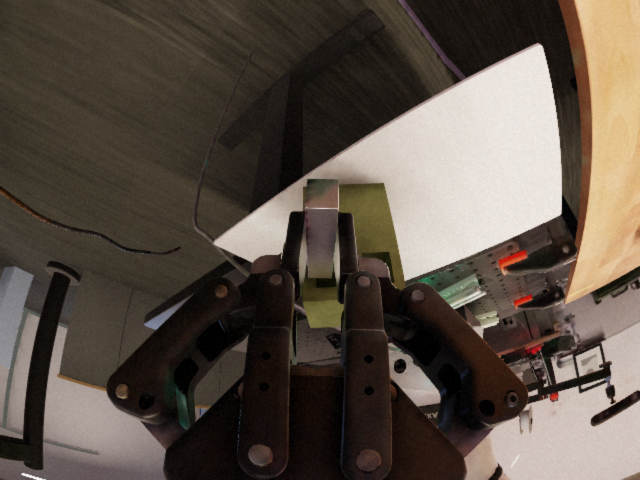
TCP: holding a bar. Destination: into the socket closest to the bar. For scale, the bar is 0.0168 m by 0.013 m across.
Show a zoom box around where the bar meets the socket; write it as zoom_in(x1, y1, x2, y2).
zoom_in(220, 190, 370, 340)
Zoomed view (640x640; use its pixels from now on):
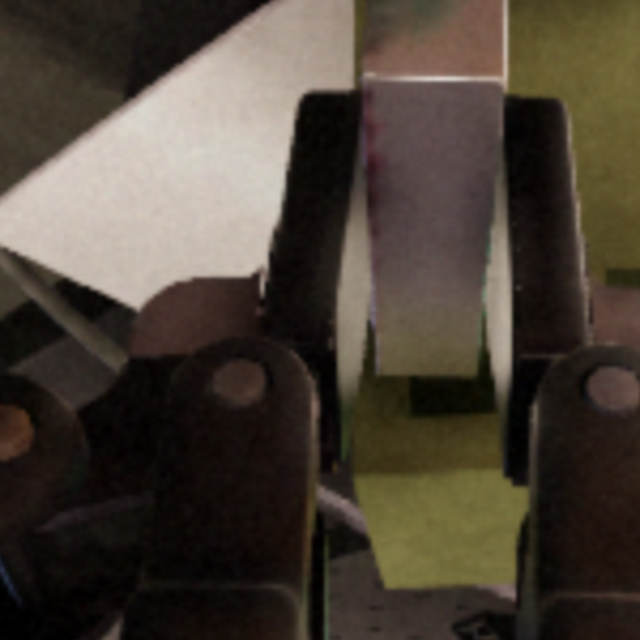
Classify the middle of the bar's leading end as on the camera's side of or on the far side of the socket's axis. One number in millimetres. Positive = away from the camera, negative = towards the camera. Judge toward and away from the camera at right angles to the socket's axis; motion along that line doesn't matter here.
2
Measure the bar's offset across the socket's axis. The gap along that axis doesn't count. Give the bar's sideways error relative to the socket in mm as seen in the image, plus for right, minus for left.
-4 mm
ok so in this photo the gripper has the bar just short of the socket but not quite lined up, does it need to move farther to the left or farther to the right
farther to the right
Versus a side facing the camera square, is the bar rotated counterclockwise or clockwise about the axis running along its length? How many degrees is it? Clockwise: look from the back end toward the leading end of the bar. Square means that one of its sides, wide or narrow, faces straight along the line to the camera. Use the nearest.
1° clockwise
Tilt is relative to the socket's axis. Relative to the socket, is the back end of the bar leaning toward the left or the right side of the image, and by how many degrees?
Toward the right side, 3 degrees
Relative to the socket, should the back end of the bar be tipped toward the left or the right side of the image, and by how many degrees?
Toward the left side, 3 degrees
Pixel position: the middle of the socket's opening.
(460, 344)
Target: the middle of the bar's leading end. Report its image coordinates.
(428, 321)
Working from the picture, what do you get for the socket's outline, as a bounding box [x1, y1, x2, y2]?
[395, 274, 528, 417]
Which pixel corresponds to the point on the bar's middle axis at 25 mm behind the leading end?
(430, 214)
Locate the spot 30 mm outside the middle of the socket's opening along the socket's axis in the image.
(453, 221)
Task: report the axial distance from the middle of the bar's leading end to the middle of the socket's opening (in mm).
4
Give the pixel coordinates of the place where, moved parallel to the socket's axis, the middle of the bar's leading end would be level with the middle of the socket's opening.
(430, 334)
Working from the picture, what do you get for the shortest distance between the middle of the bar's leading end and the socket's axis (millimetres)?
4
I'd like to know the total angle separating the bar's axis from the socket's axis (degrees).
3
